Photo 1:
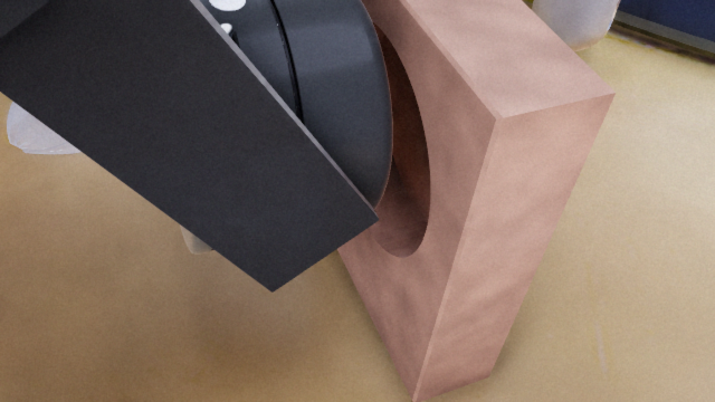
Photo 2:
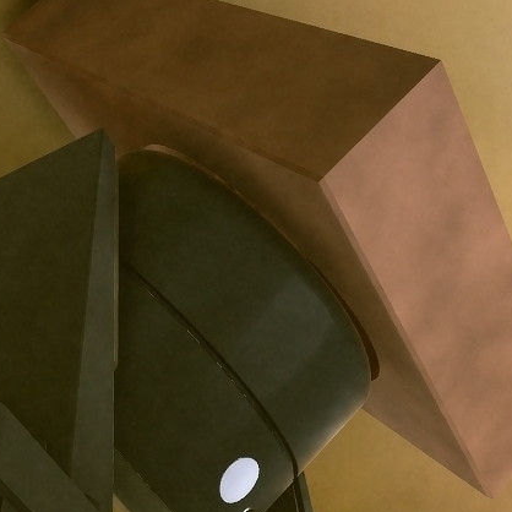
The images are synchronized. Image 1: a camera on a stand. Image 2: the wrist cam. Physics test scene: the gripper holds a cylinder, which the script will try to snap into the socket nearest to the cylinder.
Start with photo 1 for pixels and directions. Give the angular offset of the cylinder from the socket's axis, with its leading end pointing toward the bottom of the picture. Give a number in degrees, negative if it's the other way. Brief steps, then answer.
Leading end at (349, 99)
10 mm back along its center line: (307, 105)
If it were straight, that would be at (308, 107)
The difference has a component of 2.5 px toward the top of the picture
At about 4.51 px/mm, that's 2.5 / 4.51 = 0.6 mm
Its back end leans asin(0.6 / 10) = 3° that way, so its leading end points toward the bottom of the picture
Answer: 3
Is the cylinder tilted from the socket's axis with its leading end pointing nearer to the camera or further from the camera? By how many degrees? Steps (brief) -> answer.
Leading end at (349, 99)
10 mm back along its center line: (307, 105)
If it were straight, that would be at (308, 107)
The difference has a component of 0.1 px further from the camera
At about 1.26 px/mm, that's 0.1 / 1.26 = 0.1 mm
Its back end leans asin(0.1 / 10) = 1° that way, so its leading end points nearer to the camera
Answer: 1 deg nearer
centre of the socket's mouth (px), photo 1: (372, 140)
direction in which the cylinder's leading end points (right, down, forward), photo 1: [0.93, -0.17, 0.32]
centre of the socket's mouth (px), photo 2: (253, 264)
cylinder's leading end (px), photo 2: (247, 268)
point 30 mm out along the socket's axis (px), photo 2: (131, 386)
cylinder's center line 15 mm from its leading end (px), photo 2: (183, 331)
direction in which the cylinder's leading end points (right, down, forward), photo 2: [0.71, -0.65, 0.26]
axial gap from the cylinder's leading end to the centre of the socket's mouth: 3.6 mm
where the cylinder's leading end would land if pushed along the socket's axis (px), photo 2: (262, 253)
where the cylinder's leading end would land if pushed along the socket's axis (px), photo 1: (363, 96)
